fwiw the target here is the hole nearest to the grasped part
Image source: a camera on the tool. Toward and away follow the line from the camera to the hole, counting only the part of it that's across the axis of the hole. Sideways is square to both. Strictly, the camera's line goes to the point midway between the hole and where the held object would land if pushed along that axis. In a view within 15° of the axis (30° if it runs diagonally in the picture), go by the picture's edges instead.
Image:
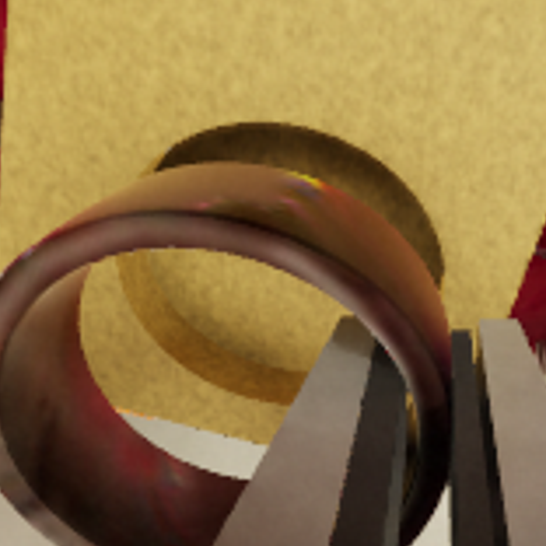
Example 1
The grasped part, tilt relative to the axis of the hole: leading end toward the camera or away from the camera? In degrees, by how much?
away, 3°

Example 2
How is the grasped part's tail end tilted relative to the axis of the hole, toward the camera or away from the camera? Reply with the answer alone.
toward

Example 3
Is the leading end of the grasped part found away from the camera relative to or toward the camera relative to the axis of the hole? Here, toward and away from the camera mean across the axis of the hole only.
toward

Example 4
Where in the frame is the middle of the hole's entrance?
(280, 275)

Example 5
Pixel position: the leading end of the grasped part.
(249, 348)

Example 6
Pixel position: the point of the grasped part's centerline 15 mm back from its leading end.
(213, 419)

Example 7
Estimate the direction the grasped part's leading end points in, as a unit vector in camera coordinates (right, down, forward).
[0.03, -0.40, 0.92]

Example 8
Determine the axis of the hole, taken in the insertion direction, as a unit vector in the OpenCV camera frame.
[0.04, -0.44, 0.90]

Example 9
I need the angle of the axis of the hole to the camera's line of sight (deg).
26°

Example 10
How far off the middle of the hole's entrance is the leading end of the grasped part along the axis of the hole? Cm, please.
2.50 cm

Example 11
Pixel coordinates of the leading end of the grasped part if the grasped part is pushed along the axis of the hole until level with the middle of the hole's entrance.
(290, 261)
